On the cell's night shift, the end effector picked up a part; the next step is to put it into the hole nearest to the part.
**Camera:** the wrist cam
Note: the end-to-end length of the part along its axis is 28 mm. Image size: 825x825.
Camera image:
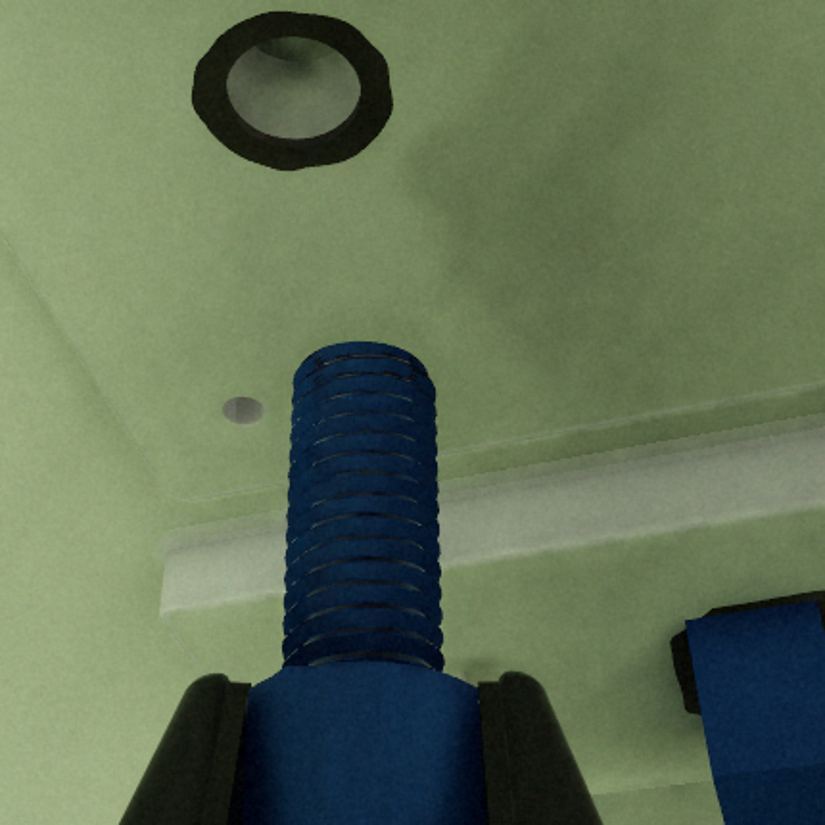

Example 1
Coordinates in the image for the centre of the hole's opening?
[293, 94]
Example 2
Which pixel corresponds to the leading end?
[364, 383]
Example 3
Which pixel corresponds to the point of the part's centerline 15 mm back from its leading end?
[364, 616]
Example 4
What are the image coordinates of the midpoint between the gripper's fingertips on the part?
[381, 768]
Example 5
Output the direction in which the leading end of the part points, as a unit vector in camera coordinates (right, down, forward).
[0.02, -0.80, 0.60]
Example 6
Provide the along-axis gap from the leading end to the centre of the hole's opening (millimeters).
20
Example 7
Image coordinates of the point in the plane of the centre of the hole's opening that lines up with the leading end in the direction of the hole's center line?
[362, 163]
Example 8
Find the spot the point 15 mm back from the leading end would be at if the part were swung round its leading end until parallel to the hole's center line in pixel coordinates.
[365, 600]
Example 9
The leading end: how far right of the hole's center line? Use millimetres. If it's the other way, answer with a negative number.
5
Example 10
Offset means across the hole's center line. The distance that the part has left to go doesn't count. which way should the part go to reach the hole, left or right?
left
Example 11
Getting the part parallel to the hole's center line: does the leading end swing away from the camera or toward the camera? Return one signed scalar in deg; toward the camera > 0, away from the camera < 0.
-6.3
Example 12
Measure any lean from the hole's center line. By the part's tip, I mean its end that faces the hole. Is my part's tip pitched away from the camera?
No.
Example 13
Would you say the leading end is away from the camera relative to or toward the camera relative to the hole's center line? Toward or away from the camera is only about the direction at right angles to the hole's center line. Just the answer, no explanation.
Away
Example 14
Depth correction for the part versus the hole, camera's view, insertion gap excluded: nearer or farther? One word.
nearer
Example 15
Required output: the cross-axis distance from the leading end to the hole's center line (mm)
7
